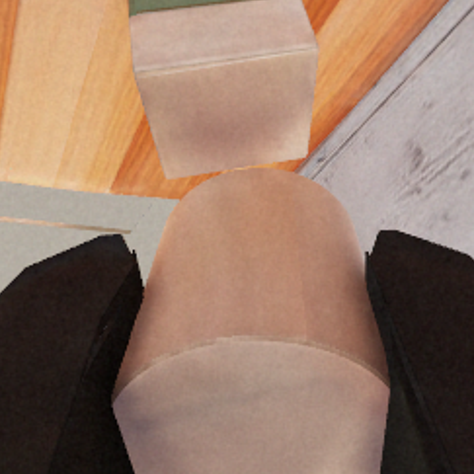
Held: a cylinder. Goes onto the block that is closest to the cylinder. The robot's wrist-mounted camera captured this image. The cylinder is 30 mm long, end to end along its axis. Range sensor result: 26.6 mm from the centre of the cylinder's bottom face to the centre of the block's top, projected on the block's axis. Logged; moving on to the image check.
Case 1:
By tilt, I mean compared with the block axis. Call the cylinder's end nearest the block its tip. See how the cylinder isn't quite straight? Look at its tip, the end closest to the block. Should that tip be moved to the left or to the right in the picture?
Left
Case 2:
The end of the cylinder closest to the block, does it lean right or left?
It leans right.
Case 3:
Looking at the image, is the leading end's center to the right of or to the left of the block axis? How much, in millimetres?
left, 0.2 mm
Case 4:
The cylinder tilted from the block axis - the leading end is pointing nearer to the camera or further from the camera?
further
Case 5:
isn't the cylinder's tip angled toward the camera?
no
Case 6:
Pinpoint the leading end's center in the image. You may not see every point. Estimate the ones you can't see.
(260, 252)
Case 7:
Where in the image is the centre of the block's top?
(234, 123)
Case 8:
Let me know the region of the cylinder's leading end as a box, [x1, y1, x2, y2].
[162, 165, 356, 322]
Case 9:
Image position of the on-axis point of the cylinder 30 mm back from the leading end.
(257, 445)
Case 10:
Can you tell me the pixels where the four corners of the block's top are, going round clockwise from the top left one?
(130, 71), (321, 46), (308, 160), (165, 182)
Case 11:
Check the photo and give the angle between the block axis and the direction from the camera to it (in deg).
48°
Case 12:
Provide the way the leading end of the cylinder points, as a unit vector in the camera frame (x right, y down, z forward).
[-0.01, -0.51, 0.86]
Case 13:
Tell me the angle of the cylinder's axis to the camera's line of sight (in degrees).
37°
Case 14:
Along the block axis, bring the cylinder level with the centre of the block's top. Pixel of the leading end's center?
(232, 121)
